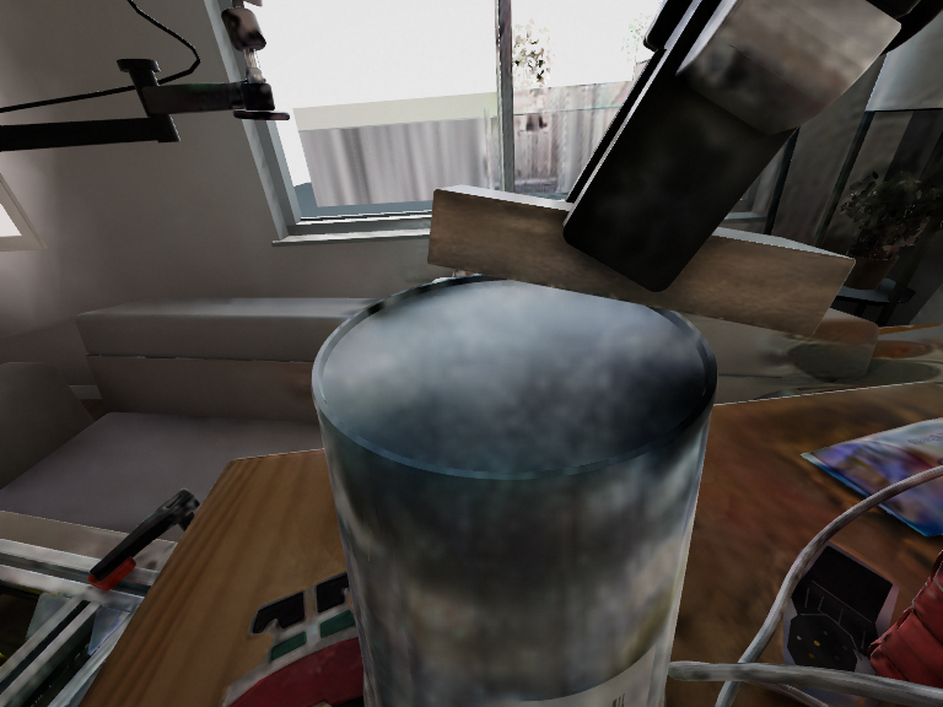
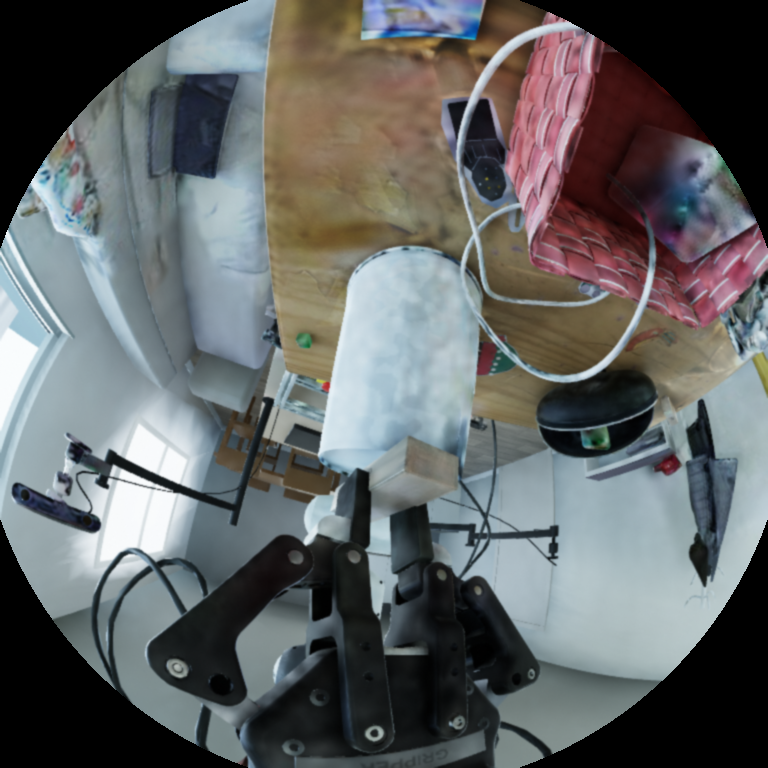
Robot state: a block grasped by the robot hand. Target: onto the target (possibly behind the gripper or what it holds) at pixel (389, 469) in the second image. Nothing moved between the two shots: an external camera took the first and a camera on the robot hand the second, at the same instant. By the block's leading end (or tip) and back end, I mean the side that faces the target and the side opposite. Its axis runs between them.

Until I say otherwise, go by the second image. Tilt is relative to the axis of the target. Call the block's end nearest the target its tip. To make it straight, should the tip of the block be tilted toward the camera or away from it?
The tip should be tilted 12° toward the camera.

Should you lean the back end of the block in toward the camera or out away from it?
away

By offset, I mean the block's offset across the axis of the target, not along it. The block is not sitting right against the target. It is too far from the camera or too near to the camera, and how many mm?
Too near to the camera, by 23.8 mm.

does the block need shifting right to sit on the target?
yes

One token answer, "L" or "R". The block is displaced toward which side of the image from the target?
L

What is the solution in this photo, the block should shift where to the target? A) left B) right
B
